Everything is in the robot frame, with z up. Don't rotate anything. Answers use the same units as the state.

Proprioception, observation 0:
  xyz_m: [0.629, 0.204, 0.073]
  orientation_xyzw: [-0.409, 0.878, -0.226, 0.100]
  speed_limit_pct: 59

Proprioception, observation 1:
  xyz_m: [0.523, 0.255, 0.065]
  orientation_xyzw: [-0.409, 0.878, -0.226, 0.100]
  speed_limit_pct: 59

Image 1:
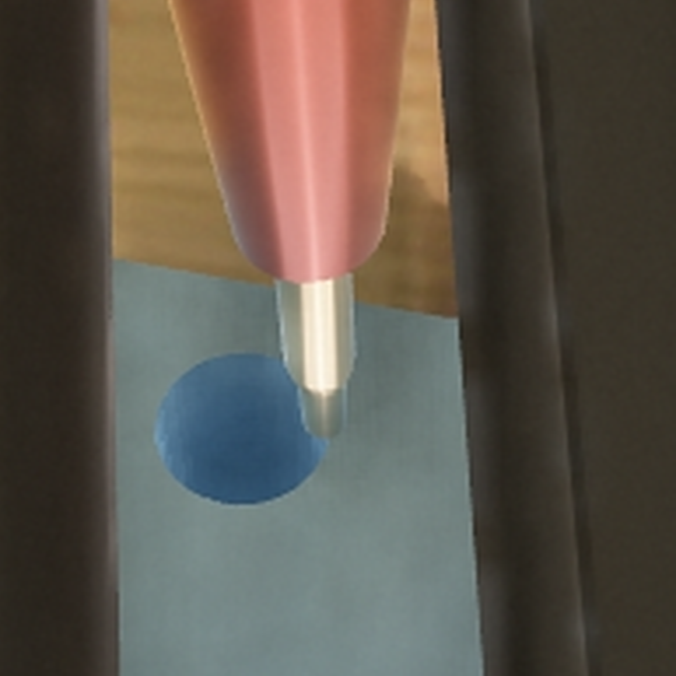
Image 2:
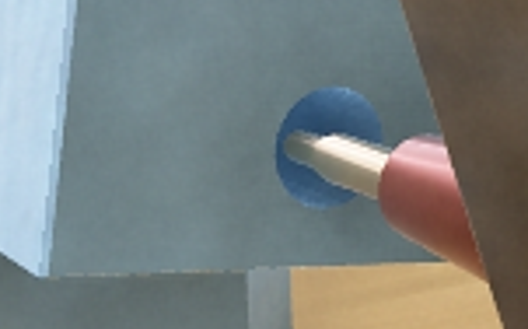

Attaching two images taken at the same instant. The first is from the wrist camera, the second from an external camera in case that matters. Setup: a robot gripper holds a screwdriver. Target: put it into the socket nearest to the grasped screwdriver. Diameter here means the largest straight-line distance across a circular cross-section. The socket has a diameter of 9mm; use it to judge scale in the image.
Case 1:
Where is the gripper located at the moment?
[0.523, 0.255, 0.065]
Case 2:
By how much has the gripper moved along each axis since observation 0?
[-0.106, 0.051, -0.008]
